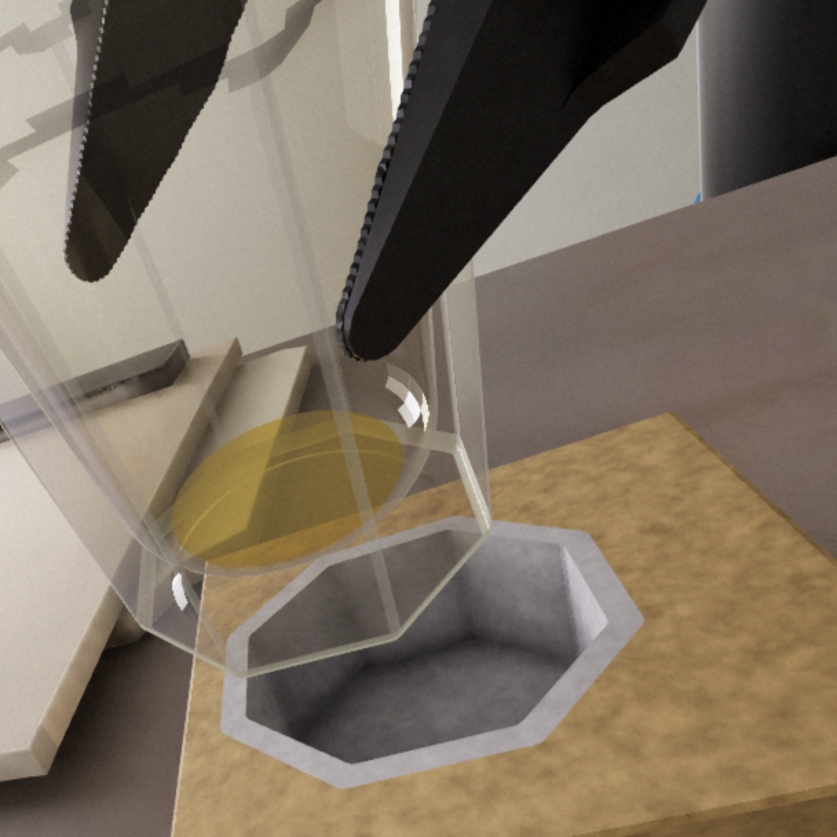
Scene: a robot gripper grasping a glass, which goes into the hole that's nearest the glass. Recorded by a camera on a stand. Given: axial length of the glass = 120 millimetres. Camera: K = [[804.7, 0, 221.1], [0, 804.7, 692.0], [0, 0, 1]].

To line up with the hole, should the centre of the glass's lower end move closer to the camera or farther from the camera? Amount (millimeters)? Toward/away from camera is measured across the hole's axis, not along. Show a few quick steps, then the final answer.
Bottom at [303, 540], hole at [406, 630]
Gap along the axis ≈ 23.7 mm
Pushed straight in, it lands at [340, 645]
Its miss has a component of 6.5 px farther from the camera
Scale that way ≈ 3.06 px/mm
Offset = 6.5 / 3.06 = 2.1 mm
Answer: 2.1 mm closer

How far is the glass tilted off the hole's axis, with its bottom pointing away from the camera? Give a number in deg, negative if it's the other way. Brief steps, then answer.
If it were straight, the glass would be seen about 63° from end-on
It's seen about 52° from end-on
Its upper end leans 63 - 52 = 11° closer to the camera, so its bottom points farther from the camera
Answer: +11

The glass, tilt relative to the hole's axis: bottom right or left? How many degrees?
1° left

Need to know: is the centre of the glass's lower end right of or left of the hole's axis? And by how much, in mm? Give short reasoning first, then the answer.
Bottom at [303, 540], hole at [406, 630]
Gap along the axis ≈ 23.7 mm
Pushed straight in, it lands at [340, 645]
Its miss has a component of 67.0 px left
Scale that way ≈ 5.41 px/mm
Offset = 67.0 / 5.41 = 12.4 mm
Answer: 12.4 mm left
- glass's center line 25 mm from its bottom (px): [258, 417]
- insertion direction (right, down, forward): [0.36, 0.74, 0.57]
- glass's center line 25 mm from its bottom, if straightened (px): [254, 405]
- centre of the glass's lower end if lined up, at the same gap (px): [373, 521]
